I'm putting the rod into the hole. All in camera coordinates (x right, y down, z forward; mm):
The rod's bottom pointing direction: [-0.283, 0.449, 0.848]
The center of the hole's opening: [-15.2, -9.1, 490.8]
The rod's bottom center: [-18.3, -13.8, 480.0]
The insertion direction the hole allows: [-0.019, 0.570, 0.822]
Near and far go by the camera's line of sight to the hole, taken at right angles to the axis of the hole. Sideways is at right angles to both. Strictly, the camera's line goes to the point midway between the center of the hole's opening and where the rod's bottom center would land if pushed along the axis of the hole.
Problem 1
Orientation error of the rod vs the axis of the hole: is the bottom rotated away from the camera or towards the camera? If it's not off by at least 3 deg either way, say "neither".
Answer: Away
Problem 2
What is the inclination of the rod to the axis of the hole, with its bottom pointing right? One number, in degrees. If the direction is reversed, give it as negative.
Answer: -15
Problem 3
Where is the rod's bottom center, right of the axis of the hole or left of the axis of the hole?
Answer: Left
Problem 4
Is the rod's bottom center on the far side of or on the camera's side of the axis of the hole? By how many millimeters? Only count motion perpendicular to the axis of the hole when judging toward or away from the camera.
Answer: Camera's side, 2.2 mm
